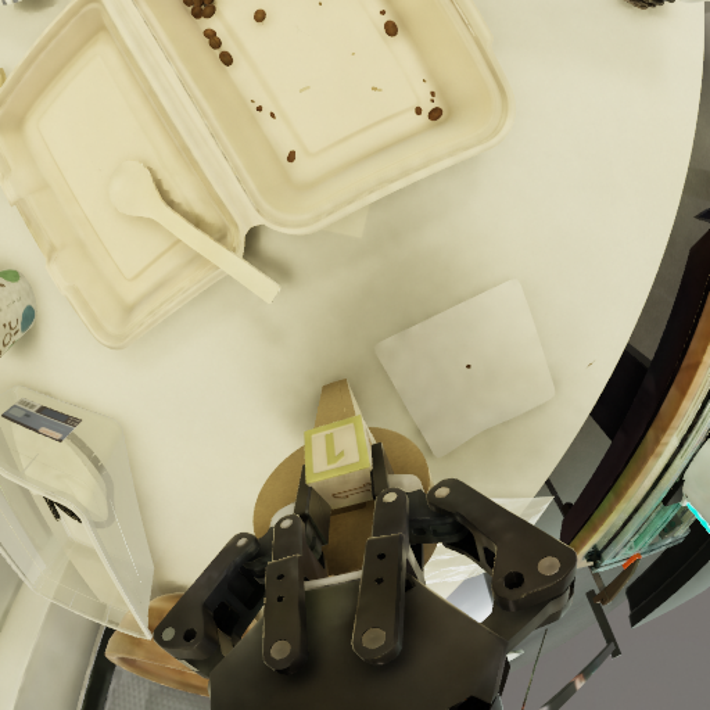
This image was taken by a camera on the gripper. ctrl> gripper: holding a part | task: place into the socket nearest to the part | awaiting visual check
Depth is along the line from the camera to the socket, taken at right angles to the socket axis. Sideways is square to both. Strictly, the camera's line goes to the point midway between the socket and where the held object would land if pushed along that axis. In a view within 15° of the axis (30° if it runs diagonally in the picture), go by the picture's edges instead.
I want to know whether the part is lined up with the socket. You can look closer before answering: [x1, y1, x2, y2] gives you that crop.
[290, 420, 480, 610]
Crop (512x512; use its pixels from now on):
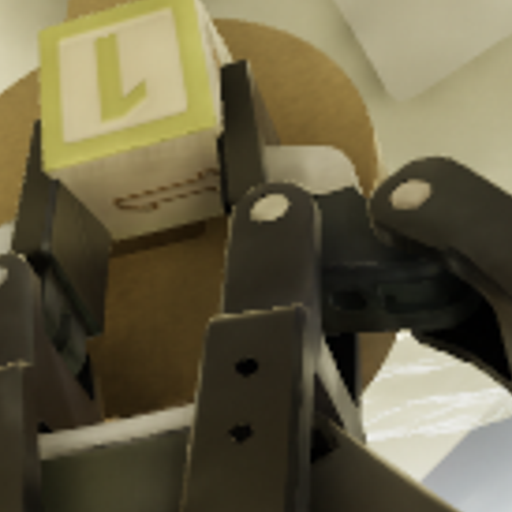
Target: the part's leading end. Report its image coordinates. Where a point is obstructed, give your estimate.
[179, 156]
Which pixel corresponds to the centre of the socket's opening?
[122, 189]
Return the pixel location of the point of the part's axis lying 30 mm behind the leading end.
[123, 71]
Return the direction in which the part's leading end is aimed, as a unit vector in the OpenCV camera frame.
[0.31, 0.72, 0.62]
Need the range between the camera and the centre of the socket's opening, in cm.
19.2 cm
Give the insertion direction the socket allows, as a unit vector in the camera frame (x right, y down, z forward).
[0.33, 0.83, 0.46]
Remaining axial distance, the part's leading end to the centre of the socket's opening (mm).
3.9 mm
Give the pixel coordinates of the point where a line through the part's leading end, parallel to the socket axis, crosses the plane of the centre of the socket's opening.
[185, 168]
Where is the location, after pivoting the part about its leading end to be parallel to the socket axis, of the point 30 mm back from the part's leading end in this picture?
[121, 45]
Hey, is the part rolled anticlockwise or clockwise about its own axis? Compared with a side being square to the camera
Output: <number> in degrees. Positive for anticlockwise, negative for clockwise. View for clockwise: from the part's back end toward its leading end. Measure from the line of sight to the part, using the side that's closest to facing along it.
-21.1
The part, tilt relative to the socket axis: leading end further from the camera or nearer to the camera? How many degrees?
Further, 10.6°
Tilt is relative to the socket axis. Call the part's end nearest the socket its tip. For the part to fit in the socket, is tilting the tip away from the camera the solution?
No
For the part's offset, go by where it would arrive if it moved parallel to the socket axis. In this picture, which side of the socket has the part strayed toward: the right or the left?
It has strayed toward the right.
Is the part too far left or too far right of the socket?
right
